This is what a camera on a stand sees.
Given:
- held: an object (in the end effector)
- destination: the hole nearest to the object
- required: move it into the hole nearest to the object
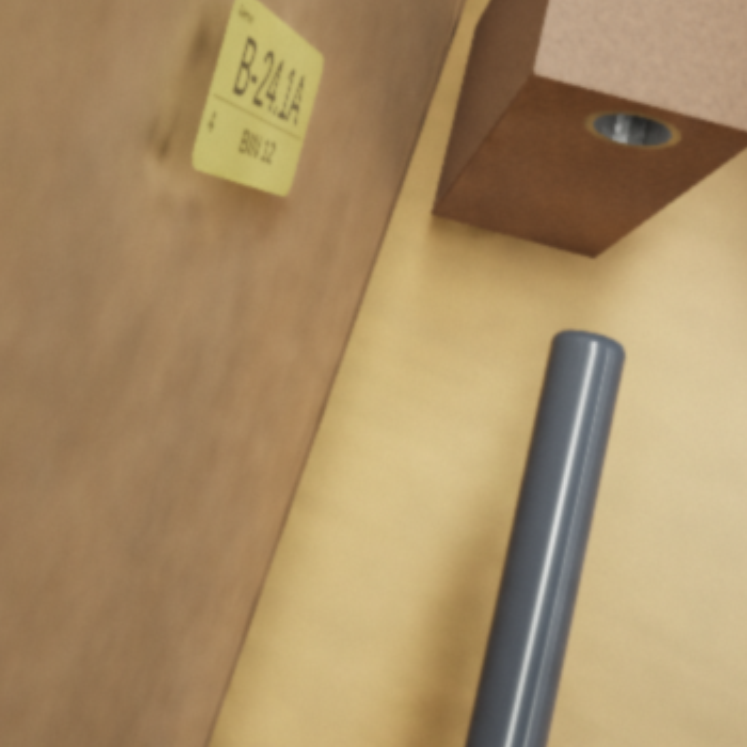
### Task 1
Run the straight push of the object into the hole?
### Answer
Yes. It's lined up and straight, so guide it straight in.
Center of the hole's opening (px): [632, 130]
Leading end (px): [590, 336]
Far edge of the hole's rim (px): [629, 144]
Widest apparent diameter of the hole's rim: 81 px
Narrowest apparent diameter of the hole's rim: 29 px
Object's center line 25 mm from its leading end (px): [556, 504]
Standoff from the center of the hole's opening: 33 mm
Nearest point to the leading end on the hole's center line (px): [591, 337]
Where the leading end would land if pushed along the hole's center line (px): [631, 130]
